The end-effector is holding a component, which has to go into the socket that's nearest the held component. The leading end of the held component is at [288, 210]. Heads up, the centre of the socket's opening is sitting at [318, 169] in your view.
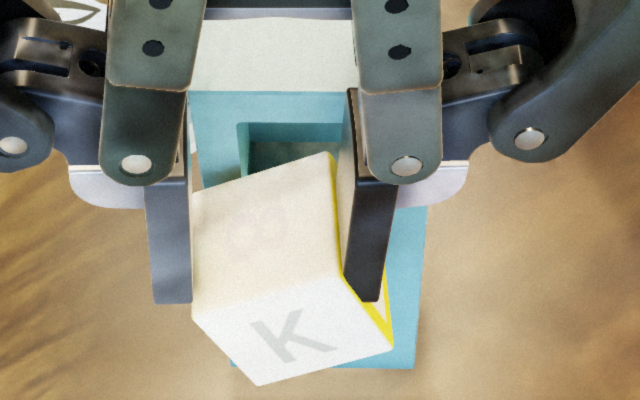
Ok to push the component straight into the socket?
No. Swing the component's tail end 5° left and 3° to the far side, pivoting on its leading end. Twist it 22° clockwise, as seen from its tail end. Shift the component 5.7 mm right and 8.9 mm to the near side. Then guide it straight in.
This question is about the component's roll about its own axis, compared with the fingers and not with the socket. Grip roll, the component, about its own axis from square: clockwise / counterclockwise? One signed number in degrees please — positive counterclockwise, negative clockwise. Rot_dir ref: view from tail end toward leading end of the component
26
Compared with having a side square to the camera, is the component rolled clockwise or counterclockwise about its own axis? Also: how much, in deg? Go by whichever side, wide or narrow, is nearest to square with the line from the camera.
22° counterclockwise
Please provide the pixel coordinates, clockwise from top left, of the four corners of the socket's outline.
[235, 122], [399, 123], [394, 212], [245, 210]
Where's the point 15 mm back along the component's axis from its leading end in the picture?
[291, 272]
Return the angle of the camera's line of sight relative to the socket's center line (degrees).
54
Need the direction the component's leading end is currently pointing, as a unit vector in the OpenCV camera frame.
[-0.06, -0.79, 0.61]
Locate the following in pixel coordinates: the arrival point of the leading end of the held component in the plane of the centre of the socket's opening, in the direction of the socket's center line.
[288, 193]
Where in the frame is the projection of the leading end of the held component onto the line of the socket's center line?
[317, 185]
